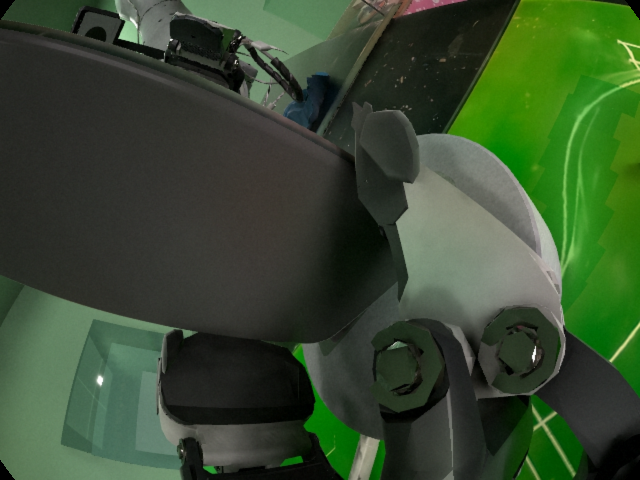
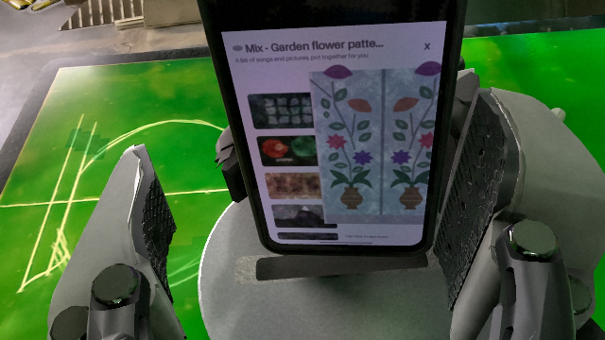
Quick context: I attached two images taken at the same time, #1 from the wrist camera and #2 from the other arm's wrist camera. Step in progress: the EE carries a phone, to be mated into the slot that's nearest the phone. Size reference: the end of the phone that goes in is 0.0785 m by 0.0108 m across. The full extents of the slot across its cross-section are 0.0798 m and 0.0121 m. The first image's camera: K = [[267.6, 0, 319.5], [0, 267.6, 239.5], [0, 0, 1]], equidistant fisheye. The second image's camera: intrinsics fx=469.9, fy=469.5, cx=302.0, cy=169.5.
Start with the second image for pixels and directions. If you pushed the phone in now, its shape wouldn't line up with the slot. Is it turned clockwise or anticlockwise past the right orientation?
It's turned clockwise past it.
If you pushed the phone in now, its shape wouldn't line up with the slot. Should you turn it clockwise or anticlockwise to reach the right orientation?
Turn it anticlockwise.
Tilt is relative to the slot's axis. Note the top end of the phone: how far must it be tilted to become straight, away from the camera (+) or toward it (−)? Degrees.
-5°
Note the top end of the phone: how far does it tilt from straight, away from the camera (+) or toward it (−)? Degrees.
5°
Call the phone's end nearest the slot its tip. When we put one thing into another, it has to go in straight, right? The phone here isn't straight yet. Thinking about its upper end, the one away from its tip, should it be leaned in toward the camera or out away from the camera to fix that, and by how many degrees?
In toward the camera, 5 degrees.
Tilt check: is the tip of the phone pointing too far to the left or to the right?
right
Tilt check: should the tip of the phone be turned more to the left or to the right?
left
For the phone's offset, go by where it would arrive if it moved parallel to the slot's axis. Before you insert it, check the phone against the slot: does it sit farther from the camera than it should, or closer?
Farther
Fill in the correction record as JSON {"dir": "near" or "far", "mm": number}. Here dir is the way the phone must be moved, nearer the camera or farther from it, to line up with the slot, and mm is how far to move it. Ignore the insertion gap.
{"dir": "near", "mm": 6.2}
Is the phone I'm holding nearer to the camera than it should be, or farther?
It's farther than it should be.
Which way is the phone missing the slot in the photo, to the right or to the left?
It's missing it to the right.
